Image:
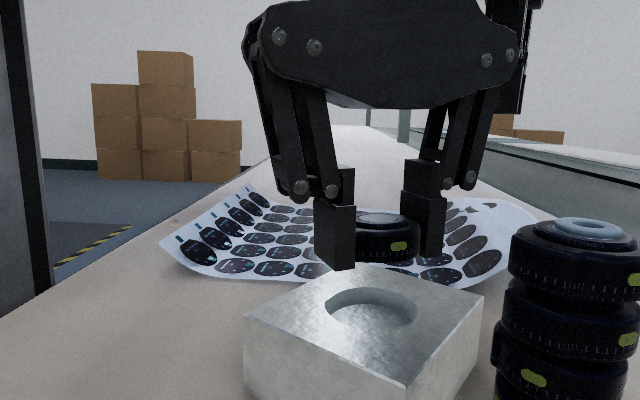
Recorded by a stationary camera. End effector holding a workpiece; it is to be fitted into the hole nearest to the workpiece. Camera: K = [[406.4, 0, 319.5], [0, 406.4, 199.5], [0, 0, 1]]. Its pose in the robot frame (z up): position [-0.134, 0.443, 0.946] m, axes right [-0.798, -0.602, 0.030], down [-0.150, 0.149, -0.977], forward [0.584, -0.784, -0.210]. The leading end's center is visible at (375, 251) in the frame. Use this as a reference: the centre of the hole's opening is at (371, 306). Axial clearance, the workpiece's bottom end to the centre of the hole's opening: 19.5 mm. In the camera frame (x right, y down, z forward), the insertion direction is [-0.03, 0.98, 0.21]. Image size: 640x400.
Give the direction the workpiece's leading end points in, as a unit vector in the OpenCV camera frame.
[0.01, 0.99, 0.16]
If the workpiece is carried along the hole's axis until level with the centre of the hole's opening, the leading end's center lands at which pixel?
(372, 301)
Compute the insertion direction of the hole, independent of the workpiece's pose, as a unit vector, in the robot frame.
[0.00, 0.00, -1.00]
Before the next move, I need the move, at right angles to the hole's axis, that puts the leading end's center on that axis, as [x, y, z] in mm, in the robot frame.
[-1.6, 4.0, 0.0]
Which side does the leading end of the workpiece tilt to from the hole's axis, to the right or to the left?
Right
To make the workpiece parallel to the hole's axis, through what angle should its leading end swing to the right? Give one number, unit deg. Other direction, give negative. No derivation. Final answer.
-3
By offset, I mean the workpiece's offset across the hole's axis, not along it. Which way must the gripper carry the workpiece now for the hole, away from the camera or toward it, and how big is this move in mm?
Toward the camera, 4.3 mm.
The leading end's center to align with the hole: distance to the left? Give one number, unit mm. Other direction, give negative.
0.5
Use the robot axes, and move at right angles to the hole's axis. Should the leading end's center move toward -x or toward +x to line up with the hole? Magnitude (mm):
1.6 mm -x
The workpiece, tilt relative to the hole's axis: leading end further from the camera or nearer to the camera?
Nearer
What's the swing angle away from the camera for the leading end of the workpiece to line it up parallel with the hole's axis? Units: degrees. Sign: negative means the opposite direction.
2
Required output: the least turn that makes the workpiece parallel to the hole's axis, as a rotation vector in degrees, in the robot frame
[-1, -4, 0]
